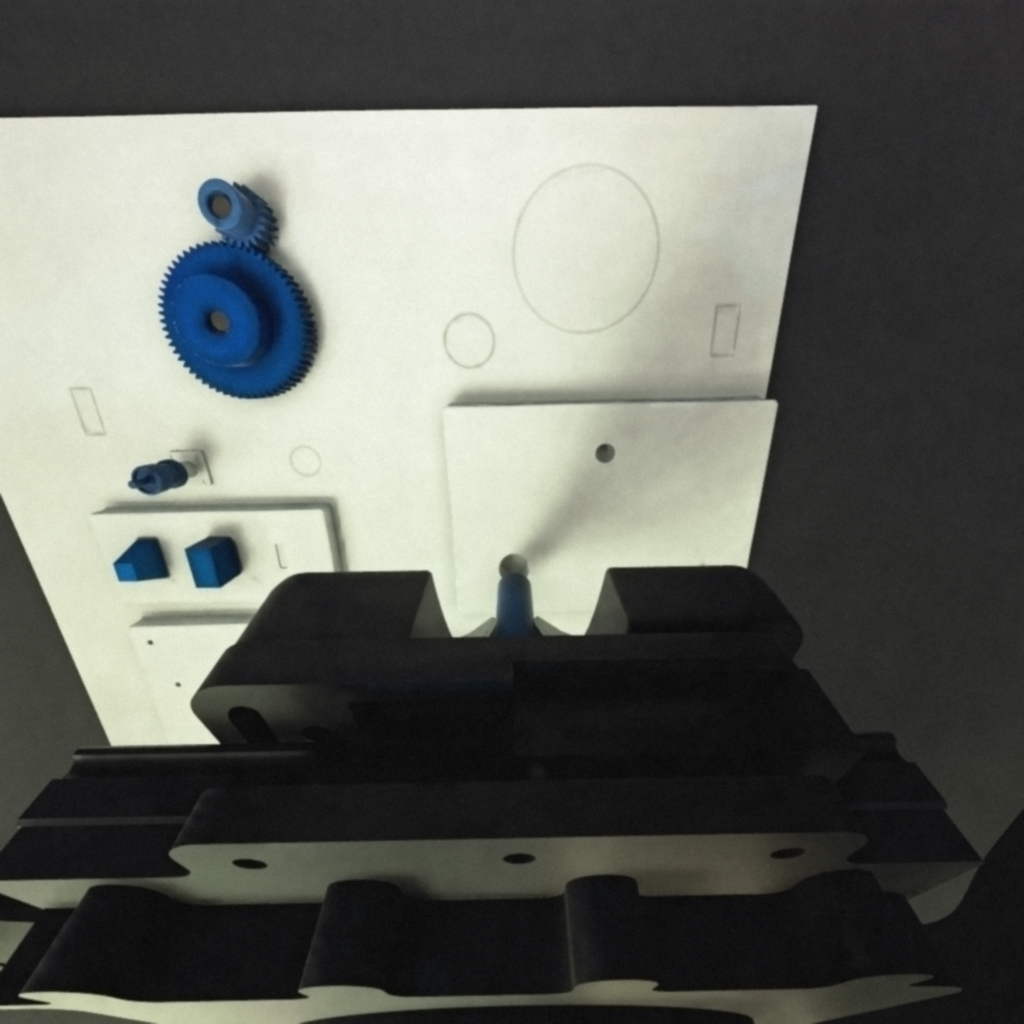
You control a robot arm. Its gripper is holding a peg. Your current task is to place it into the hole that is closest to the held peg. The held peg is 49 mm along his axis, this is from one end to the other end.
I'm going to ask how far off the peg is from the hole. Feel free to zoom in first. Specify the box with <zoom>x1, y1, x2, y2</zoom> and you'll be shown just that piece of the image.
<zoom>440, 520, 570, 650</zoom>
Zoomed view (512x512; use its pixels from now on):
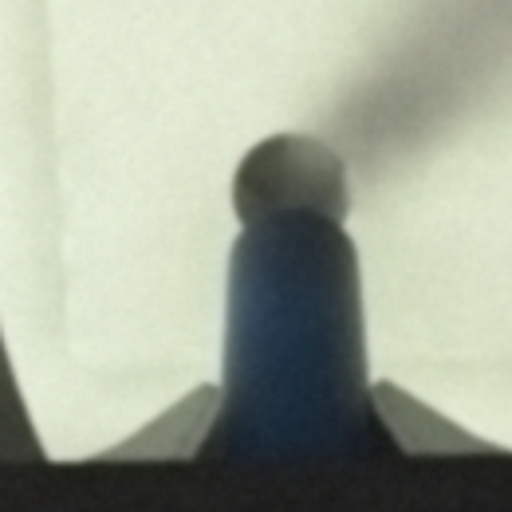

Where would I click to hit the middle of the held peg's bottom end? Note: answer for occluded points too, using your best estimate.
(293, 263)

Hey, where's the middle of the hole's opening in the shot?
(291, 193)

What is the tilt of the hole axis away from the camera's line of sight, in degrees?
26°

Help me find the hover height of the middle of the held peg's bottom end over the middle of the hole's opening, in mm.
15 mm

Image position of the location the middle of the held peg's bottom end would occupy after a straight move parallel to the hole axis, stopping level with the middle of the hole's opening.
(291, 206)

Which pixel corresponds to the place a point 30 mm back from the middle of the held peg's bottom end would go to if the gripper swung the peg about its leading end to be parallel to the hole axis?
(297, 408)

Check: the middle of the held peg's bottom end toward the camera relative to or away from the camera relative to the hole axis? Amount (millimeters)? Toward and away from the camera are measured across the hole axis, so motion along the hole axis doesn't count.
Away, 2 mm

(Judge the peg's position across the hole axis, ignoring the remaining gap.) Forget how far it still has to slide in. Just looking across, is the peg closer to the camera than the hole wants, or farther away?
farther away

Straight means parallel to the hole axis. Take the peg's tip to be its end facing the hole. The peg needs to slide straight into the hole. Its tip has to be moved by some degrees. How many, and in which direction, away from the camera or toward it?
2 degrees, away from the camera.

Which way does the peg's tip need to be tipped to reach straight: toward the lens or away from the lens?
Away from the lens, by 2°.

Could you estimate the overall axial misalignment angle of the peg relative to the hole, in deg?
2°
